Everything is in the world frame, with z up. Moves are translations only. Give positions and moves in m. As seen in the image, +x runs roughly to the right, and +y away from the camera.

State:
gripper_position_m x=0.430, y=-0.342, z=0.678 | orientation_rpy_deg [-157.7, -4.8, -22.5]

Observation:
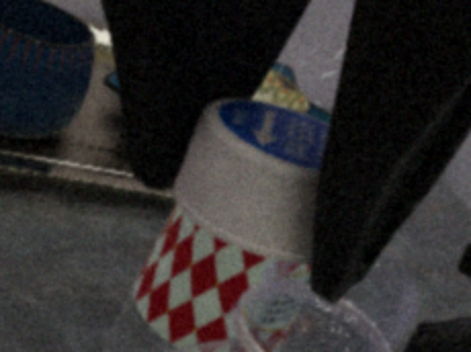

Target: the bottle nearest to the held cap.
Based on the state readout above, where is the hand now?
x=0.430, y=-0.342, z=0.678
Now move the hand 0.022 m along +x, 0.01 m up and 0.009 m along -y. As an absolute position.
x=0.452, y=-0.351, z=0.688
